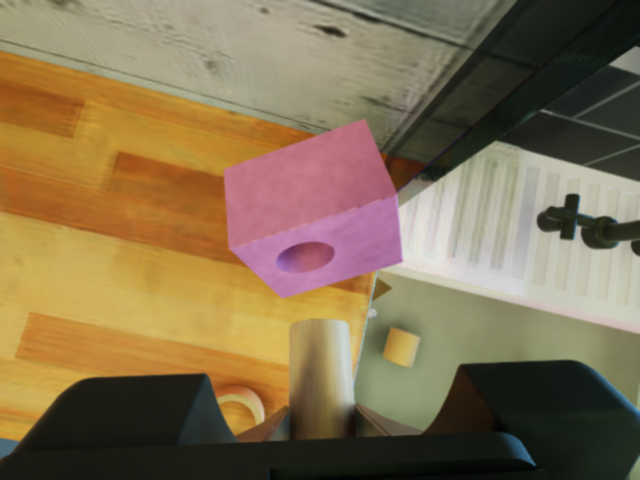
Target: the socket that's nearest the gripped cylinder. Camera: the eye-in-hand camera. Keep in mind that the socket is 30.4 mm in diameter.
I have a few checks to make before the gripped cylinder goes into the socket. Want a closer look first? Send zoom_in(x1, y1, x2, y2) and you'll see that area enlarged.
zoom_in(190, 200, 470, 480)
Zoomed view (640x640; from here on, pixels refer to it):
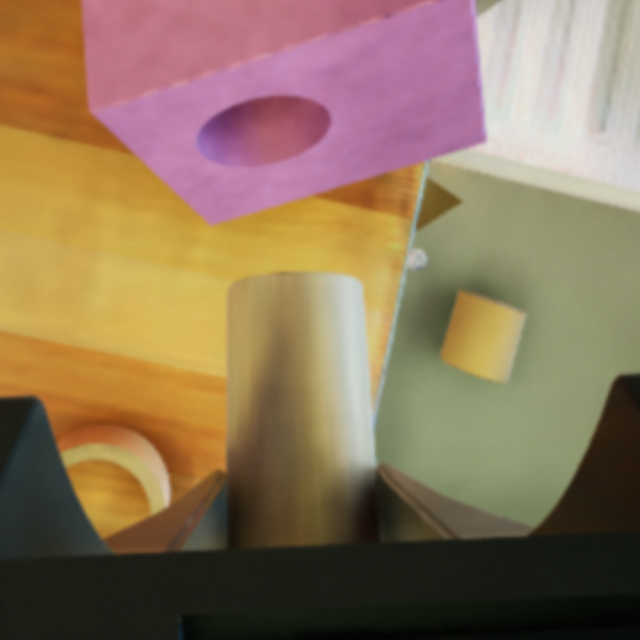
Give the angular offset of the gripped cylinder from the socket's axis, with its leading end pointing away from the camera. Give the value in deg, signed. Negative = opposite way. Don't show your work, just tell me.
-6
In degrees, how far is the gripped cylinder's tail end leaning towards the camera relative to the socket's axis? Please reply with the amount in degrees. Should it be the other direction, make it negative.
-6
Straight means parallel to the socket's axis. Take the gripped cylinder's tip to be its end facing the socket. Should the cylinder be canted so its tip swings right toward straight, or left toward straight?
Left
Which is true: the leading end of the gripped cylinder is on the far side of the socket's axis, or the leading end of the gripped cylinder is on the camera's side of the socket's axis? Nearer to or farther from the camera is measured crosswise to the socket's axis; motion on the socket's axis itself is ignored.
far side
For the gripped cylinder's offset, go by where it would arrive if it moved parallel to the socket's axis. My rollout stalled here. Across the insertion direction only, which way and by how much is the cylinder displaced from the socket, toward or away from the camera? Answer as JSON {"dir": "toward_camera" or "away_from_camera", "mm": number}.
{"dir": "away_from_camera", "mm": 11.9}
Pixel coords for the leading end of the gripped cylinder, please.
(294, 285)
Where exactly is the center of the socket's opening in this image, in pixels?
(264, 133)
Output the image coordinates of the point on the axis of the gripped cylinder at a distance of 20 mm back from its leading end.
(298, 385)
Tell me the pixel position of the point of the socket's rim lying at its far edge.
(270, 164)
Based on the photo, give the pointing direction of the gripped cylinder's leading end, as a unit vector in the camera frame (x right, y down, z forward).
[-0.04, -0.90, 0.44]
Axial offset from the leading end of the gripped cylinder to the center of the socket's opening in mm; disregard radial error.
31.2 mm
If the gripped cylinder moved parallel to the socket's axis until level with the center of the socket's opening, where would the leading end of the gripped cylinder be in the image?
(268, 158)
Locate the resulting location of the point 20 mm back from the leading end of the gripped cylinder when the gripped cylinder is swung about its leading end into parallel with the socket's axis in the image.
(314, 381)
